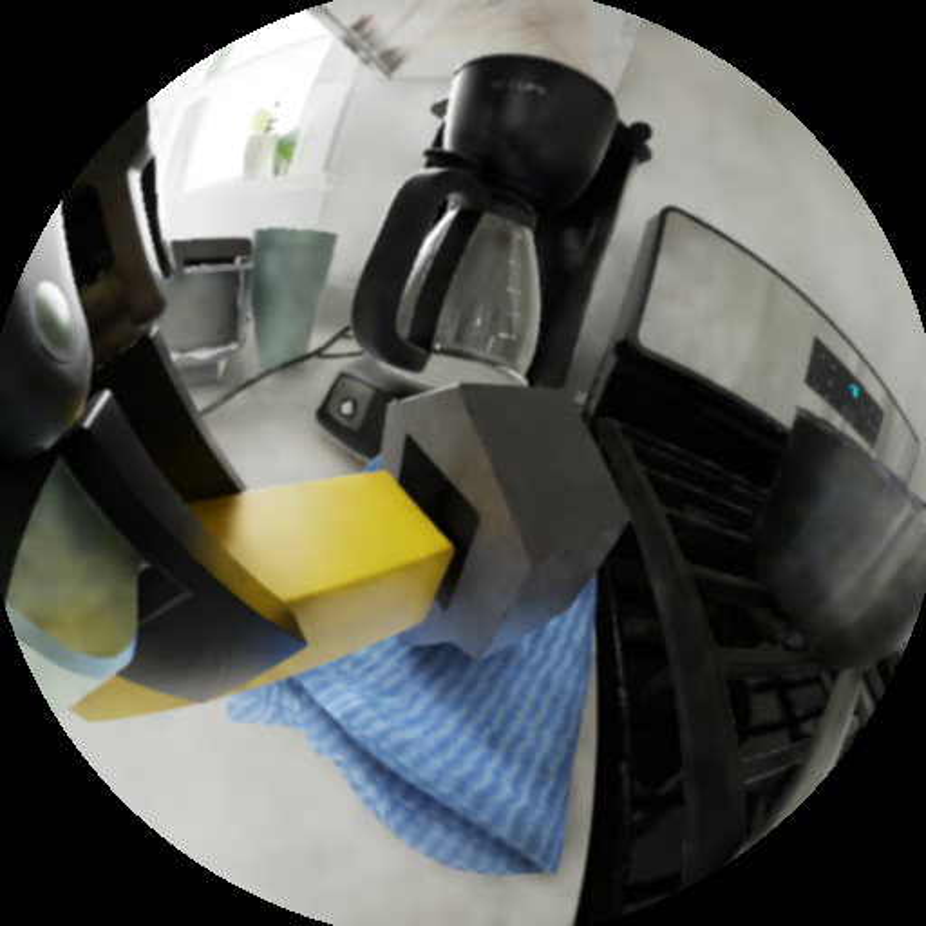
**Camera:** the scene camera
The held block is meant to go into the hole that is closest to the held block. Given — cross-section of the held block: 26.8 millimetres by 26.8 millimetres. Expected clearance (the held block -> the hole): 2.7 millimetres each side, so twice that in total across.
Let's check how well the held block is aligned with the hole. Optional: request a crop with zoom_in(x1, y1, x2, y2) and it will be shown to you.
zoom_in(180, 420, 530, 770)
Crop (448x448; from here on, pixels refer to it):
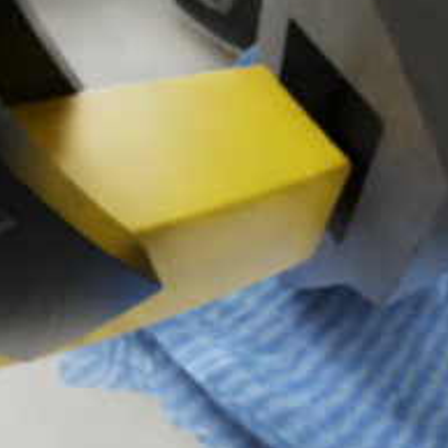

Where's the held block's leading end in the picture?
[287, 164]

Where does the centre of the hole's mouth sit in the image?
[313, 133]

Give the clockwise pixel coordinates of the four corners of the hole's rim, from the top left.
[289, 14], [385, 122], [340, 248], [270, 139]

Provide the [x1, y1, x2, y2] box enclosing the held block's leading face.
[242, 61, 356, 259]

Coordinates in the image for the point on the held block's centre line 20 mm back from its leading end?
[184, 195]

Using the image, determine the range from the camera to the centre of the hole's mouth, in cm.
7.9 cm

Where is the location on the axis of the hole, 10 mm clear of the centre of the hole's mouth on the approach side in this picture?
[263, 144]

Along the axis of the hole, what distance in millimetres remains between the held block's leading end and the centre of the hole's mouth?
5.9 mm

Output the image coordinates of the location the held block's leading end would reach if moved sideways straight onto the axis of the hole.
[284, 139]

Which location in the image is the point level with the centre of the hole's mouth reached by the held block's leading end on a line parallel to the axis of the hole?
[316, 157]

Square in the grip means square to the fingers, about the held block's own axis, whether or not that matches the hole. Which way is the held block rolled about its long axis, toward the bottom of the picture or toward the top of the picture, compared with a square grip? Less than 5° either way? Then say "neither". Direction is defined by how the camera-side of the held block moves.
neither

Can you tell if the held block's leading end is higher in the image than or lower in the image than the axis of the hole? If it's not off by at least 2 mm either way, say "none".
Lower

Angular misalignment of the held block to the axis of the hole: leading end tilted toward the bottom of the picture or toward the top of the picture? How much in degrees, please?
3° up

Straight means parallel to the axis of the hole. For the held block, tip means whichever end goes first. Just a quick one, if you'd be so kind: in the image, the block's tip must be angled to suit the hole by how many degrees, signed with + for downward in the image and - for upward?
+3°

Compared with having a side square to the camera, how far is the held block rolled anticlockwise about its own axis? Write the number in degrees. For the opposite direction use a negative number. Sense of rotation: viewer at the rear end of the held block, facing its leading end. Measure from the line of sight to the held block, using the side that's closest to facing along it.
+35

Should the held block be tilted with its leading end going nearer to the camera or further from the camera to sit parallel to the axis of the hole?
Nearer

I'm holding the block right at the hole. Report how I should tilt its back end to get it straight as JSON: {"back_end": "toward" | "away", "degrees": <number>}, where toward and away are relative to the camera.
{"back_end": "away", "degrees": 9}
